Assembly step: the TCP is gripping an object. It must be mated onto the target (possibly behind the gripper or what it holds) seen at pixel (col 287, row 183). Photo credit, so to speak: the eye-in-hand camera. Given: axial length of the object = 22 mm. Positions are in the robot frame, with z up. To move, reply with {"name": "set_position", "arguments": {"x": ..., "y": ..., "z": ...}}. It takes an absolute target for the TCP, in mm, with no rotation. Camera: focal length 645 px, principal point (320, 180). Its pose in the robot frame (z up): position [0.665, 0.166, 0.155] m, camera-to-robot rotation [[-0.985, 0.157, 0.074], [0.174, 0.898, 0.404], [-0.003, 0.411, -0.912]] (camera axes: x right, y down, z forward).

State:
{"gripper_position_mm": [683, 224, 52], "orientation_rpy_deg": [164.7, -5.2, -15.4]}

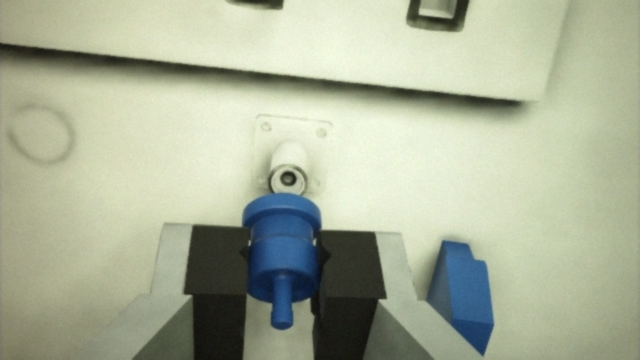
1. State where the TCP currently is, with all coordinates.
[683, 224, 52]
